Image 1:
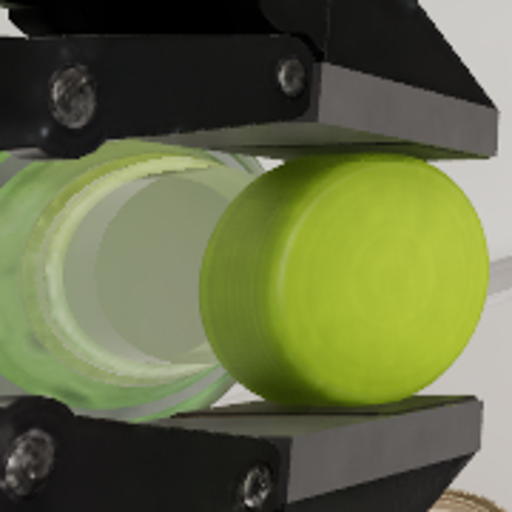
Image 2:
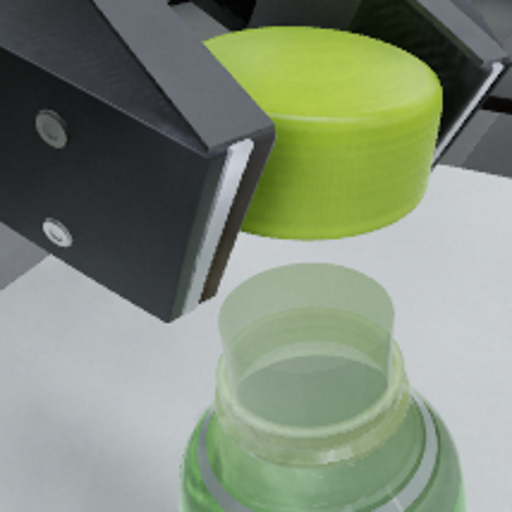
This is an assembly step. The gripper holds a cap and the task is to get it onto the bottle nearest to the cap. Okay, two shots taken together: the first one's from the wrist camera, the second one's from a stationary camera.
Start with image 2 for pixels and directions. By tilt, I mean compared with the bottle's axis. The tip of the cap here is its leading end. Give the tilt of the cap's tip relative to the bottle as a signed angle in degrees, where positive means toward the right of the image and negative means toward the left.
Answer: -6°
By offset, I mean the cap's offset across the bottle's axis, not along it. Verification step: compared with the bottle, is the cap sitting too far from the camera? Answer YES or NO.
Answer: NO
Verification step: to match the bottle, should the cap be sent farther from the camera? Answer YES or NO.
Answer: YES
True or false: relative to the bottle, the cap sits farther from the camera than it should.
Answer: False
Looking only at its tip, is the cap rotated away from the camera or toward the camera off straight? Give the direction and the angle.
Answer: Away from the camera, 7°
